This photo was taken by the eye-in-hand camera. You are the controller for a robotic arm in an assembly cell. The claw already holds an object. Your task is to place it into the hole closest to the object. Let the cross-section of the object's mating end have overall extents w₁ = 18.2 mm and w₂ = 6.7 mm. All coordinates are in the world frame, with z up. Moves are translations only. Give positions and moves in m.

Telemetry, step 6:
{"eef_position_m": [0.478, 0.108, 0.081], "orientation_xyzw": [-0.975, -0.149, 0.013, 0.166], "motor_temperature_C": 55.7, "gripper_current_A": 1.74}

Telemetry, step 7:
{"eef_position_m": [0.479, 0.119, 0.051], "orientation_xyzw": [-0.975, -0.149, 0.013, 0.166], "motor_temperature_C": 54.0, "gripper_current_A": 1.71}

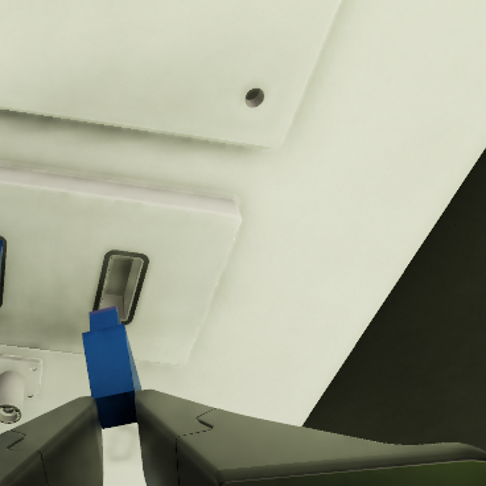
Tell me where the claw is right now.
[0.479, 0.119, 0.051]

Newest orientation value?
[-0.975, -0.149, 0.013, 0.166]
